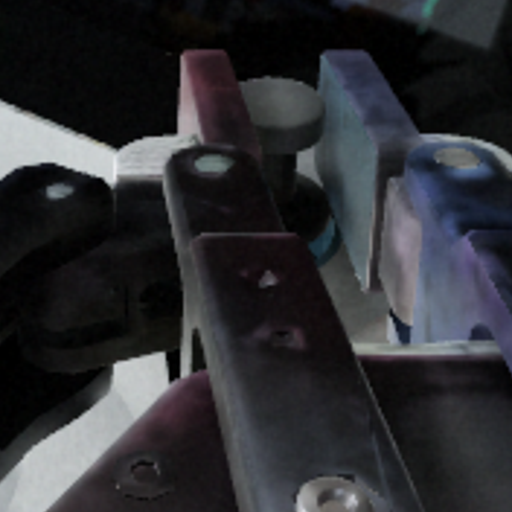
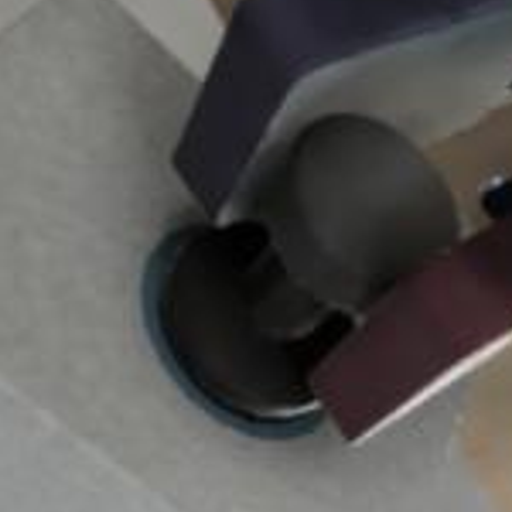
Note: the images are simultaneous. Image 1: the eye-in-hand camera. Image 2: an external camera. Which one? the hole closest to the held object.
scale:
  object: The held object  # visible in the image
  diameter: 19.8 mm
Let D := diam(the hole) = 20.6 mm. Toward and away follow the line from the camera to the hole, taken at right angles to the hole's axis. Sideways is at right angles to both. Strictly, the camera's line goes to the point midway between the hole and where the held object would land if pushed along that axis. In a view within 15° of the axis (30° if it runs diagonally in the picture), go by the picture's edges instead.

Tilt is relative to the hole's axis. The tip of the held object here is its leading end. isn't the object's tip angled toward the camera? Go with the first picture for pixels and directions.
yes
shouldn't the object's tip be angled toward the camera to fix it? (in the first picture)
no
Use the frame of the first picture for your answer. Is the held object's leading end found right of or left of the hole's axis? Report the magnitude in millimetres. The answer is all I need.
left, 0.3 mm
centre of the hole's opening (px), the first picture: (270, 223)
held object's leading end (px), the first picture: (269, 214)
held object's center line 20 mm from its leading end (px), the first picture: (273, 111)
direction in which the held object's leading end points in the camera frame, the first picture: [0.03, 0.90, 0.44]
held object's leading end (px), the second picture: (255, 324)
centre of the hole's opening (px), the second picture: (249, 328)
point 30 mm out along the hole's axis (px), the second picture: (474, 140)
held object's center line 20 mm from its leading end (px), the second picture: (368, 211)
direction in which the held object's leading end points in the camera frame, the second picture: [-0.47, 0.31, 0.82]
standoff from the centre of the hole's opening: 1.5 mm
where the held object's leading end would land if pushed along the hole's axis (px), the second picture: (247, 331)
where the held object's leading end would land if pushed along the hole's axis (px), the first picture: (269, 221)
